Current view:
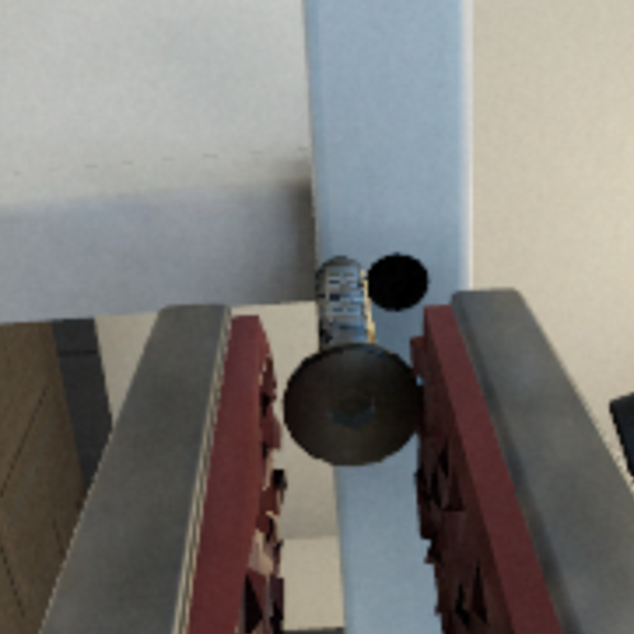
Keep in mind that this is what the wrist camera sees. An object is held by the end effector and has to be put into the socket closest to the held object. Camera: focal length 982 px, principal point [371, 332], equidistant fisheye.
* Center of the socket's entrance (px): [396, 282]
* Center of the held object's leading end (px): [340, 277]
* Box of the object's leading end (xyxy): [315, 254, 364, 300]
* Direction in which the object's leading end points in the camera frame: [-0.06, -0.42, 0.90]
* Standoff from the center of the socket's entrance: 1.6 mm
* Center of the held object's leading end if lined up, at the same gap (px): [398, 290]
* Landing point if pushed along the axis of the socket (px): [339, 269]
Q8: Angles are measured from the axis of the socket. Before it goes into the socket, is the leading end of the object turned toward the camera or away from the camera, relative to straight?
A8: away
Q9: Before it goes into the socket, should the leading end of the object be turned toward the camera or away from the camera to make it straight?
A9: toward
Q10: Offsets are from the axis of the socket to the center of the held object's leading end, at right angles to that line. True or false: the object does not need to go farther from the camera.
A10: False
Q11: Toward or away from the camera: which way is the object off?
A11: Toward the camera
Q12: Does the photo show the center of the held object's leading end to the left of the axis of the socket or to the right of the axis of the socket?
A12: Left
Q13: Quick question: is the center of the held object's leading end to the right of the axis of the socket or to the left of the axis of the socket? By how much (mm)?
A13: Left, 5.4 mm
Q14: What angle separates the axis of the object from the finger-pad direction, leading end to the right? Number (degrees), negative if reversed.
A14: 0
